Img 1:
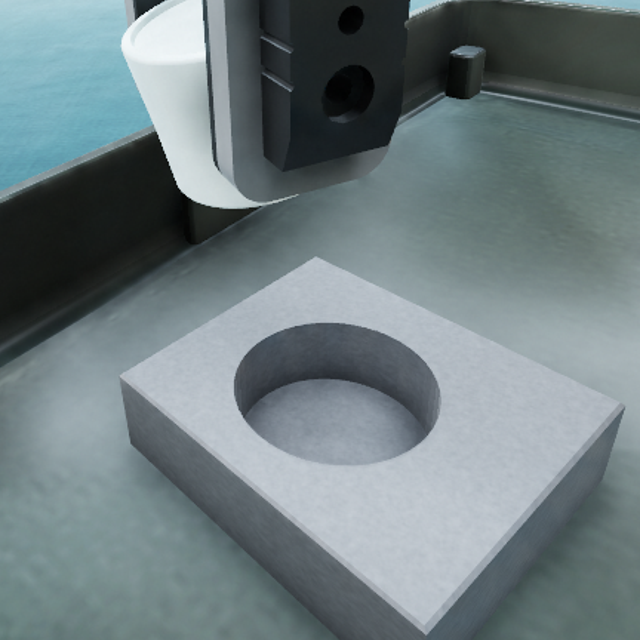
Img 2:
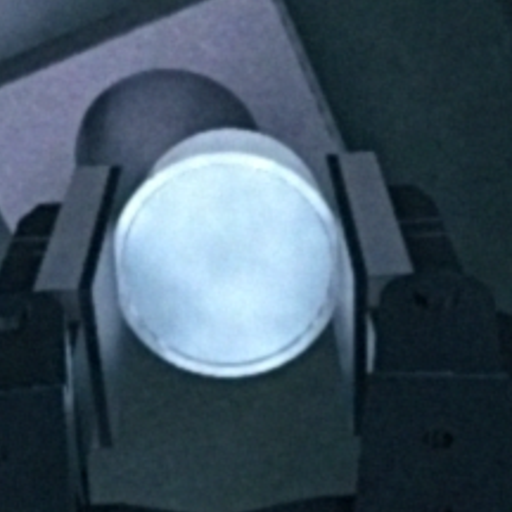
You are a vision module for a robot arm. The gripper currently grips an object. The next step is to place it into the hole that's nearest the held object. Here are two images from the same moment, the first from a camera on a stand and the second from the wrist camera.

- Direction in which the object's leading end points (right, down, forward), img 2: [0.05, -0.20, 0.98]
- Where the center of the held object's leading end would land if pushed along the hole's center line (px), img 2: (231, 120)
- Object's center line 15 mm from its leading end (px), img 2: (228, 248)
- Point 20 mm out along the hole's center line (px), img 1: (337, 290)
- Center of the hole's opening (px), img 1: (334, 385)
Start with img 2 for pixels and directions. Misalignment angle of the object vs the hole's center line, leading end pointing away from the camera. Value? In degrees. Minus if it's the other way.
12
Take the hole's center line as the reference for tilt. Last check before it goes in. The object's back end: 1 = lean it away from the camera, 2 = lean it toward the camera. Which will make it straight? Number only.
1
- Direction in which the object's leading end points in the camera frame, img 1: [0.29, 0.79, 0.54]
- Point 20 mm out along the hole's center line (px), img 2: (161, 206)
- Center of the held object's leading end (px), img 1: (262, 157)
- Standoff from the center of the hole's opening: 39.8 mm
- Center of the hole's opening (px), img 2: (168, 157)
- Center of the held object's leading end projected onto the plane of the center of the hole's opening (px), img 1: (268, 354)
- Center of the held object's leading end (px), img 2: (230, 220)
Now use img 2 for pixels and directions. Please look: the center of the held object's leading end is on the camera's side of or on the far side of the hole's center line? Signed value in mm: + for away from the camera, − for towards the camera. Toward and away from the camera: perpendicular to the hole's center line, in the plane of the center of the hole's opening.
-8.3
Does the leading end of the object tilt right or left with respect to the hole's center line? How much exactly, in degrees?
2° right
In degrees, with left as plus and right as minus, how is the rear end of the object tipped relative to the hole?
+2°
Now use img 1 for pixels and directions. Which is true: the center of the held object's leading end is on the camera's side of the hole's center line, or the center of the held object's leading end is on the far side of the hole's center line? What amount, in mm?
7.3 mm to the far side
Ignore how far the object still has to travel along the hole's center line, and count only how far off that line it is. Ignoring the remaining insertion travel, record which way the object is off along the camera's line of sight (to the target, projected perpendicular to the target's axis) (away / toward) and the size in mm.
Away, 7.3 mm
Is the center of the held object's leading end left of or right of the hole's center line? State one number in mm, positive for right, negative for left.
-11.5
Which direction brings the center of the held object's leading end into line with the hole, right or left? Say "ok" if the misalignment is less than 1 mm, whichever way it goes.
Right
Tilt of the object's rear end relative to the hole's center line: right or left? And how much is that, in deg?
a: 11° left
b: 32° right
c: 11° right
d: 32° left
a
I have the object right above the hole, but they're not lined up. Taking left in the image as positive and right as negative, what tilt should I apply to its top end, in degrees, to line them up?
-11°
